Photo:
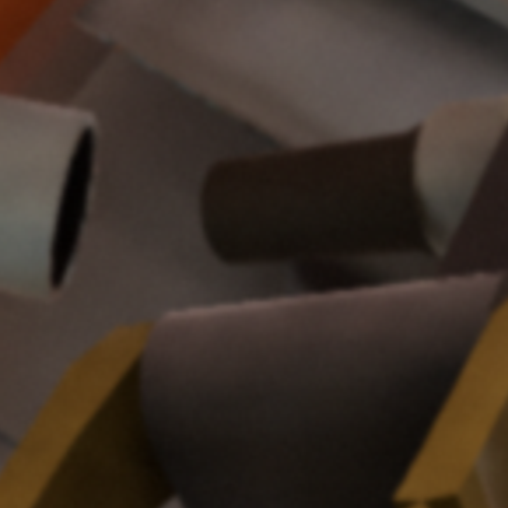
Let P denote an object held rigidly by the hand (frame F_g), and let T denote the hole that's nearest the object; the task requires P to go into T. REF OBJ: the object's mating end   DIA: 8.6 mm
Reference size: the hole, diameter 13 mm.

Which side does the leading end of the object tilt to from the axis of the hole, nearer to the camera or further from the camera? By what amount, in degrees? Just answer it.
further, 18 degrees
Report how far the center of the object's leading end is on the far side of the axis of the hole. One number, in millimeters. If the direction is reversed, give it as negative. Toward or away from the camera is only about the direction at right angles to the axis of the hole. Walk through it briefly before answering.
Leading end at [220, 213], hole at [73, 208]
Gap along the axis ≈ 11.7 mm
Pushed straight in, it lands at [74, 183]
Its miss has a component of 3.9 px nearer to the camera
Scale that way ≈ 2.36 px/mm
Offset = 3.9 / 2.36 = 1.7 mm
Answer: -1.7
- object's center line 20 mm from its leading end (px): [458, 186]
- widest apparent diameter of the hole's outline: 166 px
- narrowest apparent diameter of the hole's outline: 30 px
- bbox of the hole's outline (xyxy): [50, 126, 95, 289]
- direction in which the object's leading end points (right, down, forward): [-0.91, 0.10, 0.39]
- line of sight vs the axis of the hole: 79 degrees
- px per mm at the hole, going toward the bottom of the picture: 12.8
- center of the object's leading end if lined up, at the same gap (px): [218, 238]
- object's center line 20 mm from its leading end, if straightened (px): [472, 266]
